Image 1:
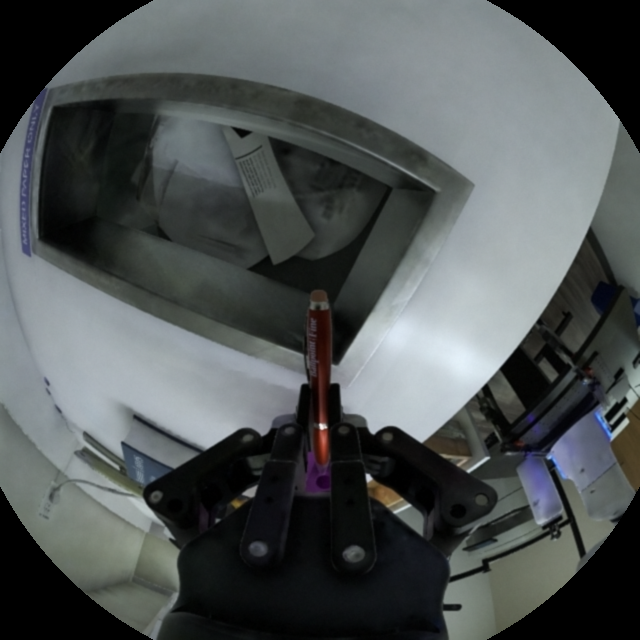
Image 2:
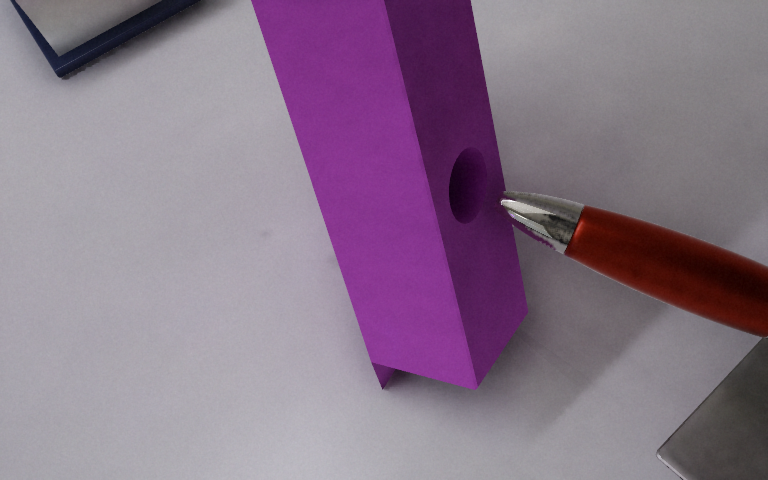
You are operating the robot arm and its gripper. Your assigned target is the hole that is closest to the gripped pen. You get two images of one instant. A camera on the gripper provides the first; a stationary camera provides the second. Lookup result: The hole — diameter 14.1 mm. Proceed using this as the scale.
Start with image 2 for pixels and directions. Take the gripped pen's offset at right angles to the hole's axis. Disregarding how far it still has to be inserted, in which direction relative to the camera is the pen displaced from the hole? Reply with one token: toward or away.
away
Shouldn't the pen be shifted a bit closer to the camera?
Yes
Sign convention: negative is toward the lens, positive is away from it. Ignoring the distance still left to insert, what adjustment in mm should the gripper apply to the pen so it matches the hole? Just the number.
-6
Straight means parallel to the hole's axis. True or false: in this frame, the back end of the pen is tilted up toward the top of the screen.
False
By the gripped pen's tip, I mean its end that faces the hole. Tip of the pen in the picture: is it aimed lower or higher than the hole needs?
higher
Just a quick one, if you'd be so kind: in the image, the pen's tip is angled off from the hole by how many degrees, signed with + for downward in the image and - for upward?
-15°
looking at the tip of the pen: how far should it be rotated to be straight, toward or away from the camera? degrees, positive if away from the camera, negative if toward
+24°
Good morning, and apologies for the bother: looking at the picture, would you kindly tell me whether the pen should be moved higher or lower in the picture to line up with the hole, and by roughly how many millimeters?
Higher, by 2 mm
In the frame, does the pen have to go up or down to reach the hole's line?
It has to go up in the frame.
